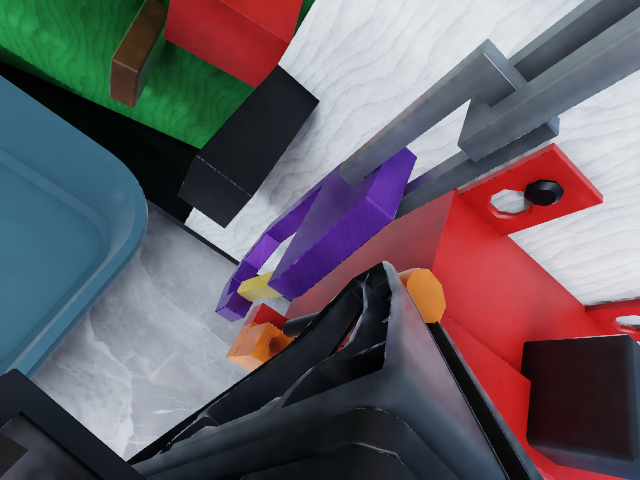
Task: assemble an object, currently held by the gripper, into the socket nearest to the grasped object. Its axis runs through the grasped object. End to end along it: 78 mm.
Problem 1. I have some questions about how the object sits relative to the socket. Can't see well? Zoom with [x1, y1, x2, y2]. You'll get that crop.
[240, 270, 340, 370]
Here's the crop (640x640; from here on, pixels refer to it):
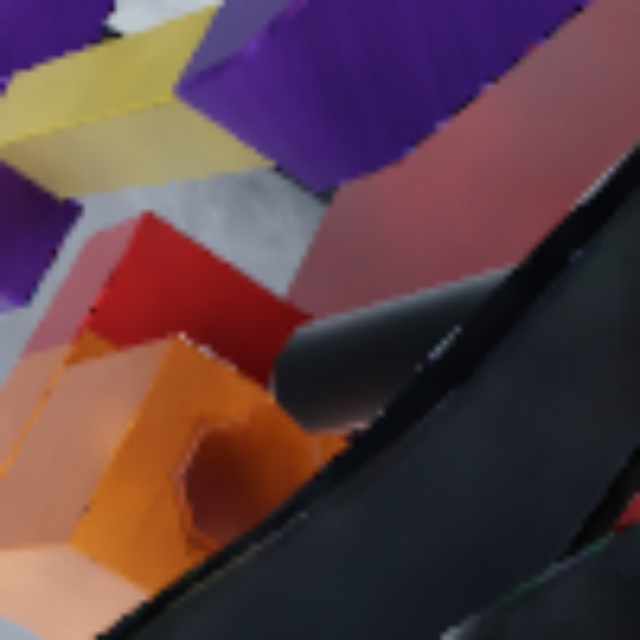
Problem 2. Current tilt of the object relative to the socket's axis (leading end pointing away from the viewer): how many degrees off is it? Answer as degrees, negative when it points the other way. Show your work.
If it were straight, the object would be seen about 26° from end-on
It's seen about 30° from end-on
Its tail end leans 30 - 26 = 4° away from the viewer, so its leading end points toward the viewer
Final answer: -4
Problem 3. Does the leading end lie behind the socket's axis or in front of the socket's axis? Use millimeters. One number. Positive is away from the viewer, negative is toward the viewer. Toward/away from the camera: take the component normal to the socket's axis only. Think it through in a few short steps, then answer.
Leading end at (291, 386), socket at (249, 484)
Gap along the axis ≈ 10.1 mm
Pushed straight in, it lands at (232, 401)
Its miss has a component of 3.4 px toward the viewer
Scale that way ≈ 12.92 px/mm
Offset = 3.4 / 12.92 = 0.3 mm
Final answer: -0.3
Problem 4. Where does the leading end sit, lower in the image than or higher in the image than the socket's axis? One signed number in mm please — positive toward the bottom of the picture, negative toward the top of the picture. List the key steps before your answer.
Leading end at (291, 386), socket at (249, 484)
Gap along the axis ≈ 10.1 mm
Pushed straight in, it lands at (232, 401)
Its miss has a component of 85.1 px toward the top of the picture
Scale that way ≈ 14.42 px/mm
Offset = 85.1 / 14.42 = 5.9 mm
Final answer: -5.9
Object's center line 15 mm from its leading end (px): (409, 357)
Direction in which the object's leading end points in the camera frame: [-0.57, 0.31, 0.76]
